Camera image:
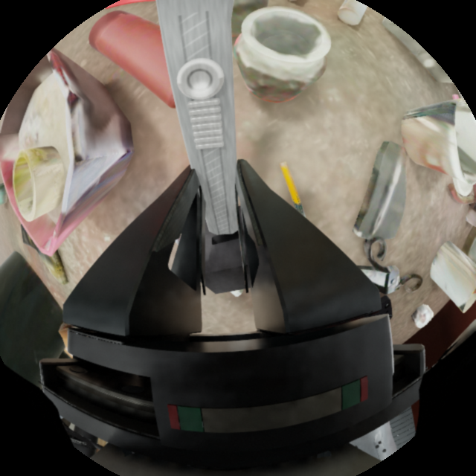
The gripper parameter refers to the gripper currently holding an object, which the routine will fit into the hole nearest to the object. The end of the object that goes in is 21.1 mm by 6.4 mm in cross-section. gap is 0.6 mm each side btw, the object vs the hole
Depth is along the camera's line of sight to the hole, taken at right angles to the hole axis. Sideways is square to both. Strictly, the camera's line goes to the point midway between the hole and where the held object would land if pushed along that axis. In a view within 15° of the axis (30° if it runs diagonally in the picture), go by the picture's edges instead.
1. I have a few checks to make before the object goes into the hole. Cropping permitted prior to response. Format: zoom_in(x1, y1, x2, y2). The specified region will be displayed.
zoom_in(140, 120, 280, 260)
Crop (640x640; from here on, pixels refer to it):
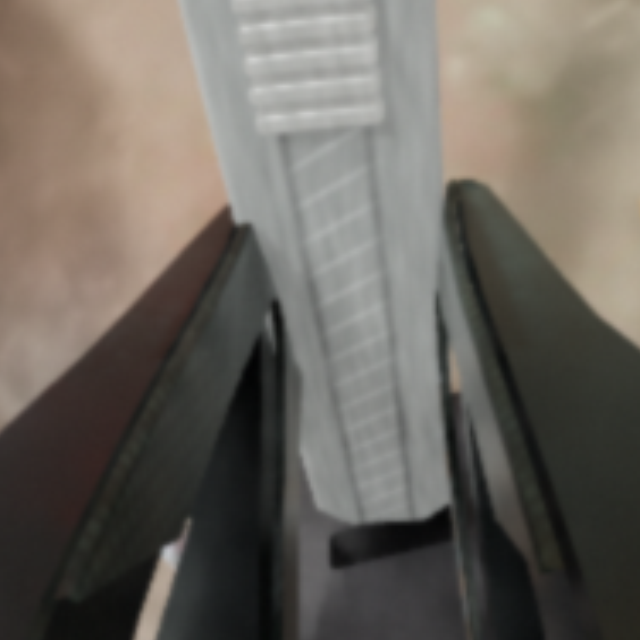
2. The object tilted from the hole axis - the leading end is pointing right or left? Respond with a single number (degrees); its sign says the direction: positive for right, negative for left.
-11.0
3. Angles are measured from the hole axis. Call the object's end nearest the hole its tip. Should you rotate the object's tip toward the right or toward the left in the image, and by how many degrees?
Toward the right, 11.0°
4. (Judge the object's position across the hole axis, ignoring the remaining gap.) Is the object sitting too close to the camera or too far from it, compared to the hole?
Too far
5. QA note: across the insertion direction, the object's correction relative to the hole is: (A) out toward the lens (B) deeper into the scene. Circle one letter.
A
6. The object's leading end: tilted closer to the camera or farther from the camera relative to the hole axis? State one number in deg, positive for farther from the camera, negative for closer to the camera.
+13.3
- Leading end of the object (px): (387, 507)
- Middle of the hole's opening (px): (394, 535)
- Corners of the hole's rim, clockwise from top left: (329, 533), (459, 499), (463, 537), (329, 571)
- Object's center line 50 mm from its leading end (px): (351, 269)
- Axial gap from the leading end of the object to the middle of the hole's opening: 0.3 cm
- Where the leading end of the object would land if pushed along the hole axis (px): (395, 519)
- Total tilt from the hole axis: 17.2°
